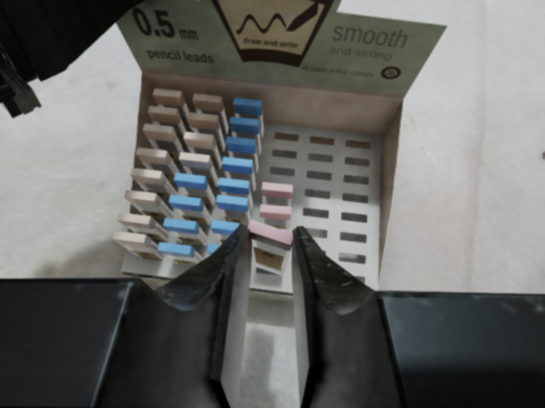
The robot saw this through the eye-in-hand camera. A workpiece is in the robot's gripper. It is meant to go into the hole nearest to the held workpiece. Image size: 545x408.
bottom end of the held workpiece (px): [269, 266]
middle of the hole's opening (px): [269, 269]
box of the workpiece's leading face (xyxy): [253, 257, 286, 276]
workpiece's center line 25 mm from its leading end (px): [269, 257]
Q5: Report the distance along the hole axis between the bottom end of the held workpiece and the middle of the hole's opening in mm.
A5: Unclear from nearly end-on: roughly 16 to 42 mm. A side view would settle it.
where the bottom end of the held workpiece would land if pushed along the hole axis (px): [270, 274]
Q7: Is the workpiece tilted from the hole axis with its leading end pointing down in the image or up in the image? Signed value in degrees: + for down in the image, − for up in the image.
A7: 0
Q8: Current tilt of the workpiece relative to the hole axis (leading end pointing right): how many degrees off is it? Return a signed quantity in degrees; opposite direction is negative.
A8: -1
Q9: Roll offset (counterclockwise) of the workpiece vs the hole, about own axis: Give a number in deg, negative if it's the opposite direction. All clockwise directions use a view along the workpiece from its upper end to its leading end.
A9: -12
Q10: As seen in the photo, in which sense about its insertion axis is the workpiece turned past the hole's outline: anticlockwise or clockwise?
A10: clockwise
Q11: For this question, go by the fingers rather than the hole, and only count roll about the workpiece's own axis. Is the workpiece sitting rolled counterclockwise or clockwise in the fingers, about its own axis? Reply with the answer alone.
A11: clockwise
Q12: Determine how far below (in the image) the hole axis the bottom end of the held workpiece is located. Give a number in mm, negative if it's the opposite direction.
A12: 3.2
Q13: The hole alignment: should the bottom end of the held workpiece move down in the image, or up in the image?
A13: up
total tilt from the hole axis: 1°
